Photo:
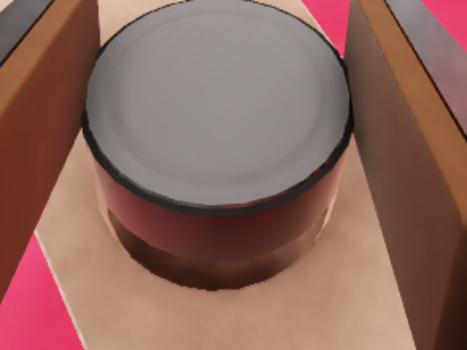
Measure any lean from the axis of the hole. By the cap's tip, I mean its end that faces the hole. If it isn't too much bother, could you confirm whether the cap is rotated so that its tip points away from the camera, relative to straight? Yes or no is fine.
No
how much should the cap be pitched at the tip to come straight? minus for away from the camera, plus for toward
-16°
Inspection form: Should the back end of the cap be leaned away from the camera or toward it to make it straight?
The back end should be leaned 16° toward the camera.
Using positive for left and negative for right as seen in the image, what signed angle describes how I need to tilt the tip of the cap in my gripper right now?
-2°
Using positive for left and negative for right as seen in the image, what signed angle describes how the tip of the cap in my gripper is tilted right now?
2°
